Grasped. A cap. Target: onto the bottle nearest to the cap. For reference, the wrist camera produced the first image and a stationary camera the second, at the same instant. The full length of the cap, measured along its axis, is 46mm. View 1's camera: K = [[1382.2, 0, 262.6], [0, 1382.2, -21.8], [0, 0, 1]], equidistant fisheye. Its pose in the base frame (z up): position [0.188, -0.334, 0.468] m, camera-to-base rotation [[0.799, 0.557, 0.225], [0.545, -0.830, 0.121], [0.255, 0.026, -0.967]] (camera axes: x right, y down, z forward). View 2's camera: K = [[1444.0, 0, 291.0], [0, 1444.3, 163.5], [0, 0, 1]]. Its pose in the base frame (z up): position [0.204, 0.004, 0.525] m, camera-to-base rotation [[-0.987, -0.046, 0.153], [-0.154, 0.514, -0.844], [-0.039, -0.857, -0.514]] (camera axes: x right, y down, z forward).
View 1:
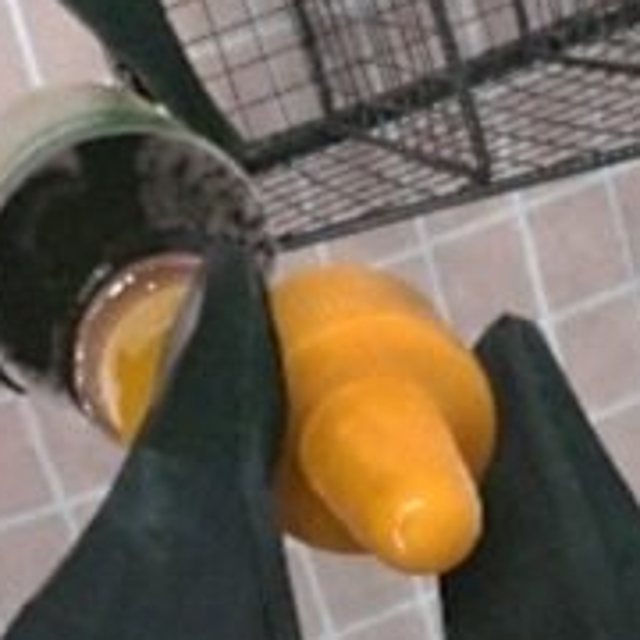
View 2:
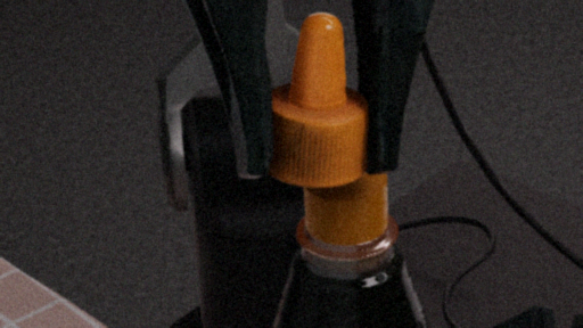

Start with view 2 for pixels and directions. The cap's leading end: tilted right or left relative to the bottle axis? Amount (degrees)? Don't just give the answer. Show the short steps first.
Leading end at [313, 162]
30 mm back along its center line: [319, 68]
If it were straight, that would be at [309, 70]
The difference has a component of 10.1 px right
At about 3.57 px/mm, that's 10.1 / 3.57 = 2.8 mm
Its back end leans asin(2.8 / 30) = 5° that way, so its leading end points left
Answer: Left, 5°
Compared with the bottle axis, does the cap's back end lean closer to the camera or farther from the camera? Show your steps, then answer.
Leading end at [313, 162]
30 mm back along its center line: [319, 68]
If it were straight, that would be at [309, 70]
The difference has a component of 3.1 px farther from the camera
At about 1.64 px/mm, that's 3.1 / 1.64 = 1.9 mm
Its back end leans asin(1.9 / 30) = 4° that way, so its leading end points closer to the camera
Answer: Farther
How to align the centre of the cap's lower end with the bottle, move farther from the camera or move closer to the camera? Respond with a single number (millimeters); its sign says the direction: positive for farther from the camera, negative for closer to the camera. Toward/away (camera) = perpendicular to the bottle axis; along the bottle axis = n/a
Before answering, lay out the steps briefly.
View 2: leading end at [313, 162], bottle at [345, 178]
View 1: leading end at [336, 385], bottle at [213, 404]
Let g be the gap along the axis, d the offset away from view 2's camera, and s the offset to the right in view 2
s ≈ -9.3 mm
In view 2 it looks 4.9 mm out along the axis: 0.85 g + 0.52 d + 0.01 s = 4.9
In view 1 it looks 14.0 mm across the axis (right is positive): -0.85 d - 0.53 s = 14.0
Solving: g = 12.4 mm, d = -10.7 mm
Answer: 10.7
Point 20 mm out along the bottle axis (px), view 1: [250, 457]
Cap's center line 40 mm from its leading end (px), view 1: [415, 515]
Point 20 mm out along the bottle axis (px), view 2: [343, 120]
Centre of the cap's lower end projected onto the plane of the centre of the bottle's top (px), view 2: [314, 198]
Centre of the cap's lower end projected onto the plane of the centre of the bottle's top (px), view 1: [308, 357]
